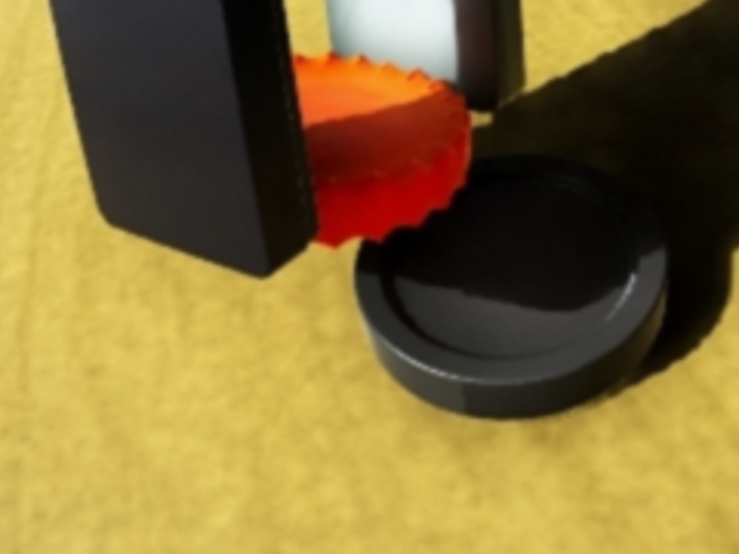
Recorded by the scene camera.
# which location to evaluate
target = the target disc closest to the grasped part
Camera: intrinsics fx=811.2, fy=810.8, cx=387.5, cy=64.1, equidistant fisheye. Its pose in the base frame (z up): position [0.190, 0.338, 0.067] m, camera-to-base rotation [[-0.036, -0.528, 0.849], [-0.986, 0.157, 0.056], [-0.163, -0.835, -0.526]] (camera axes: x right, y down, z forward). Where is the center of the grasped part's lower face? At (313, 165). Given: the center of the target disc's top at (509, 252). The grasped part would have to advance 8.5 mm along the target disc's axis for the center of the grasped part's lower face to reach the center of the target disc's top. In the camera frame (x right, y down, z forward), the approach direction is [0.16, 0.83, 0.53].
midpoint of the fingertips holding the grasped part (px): (338, 161)
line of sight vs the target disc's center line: 44°
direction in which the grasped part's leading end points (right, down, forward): [0.01, 0.93, 0.38]
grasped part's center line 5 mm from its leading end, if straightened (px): (302, 126)
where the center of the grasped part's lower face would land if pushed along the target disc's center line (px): (329, 223)

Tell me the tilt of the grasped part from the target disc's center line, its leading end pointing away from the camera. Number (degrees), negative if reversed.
-9

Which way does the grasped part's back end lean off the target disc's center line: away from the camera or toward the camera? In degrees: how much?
away, 9°

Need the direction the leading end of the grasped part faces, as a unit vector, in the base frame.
[-0.17, 0.16, -0.97]

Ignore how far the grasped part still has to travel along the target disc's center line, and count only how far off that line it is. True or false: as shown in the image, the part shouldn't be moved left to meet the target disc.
True

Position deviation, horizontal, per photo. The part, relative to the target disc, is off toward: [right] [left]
Left

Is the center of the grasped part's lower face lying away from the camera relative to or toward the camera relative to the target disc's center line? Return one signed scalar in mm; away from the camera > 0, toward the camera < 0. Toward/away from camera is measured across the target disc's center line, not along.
9.6

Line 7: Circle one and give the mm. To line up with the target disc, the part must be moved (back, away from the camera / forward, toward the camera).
Forward, toward the camera, 9.6 mm

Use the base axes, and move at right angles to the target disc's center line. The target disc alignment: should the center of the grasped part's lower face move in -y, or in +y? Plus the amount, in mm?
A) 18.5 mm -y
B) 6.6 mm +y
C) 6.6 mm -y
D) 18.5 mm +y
A

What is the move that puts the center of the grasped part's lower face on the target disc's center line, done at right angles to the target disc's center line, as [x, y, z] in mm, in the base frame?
[-8.2, -18.5, 0.0]

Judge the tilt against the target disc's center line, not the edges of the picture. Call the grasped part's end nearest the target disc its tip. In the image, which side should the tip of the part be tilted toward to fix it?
Right

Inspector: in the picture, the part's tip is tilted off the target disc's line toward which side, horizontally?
Left

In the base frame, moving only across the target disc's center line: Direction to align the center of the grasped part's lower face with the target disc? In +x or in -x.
-x
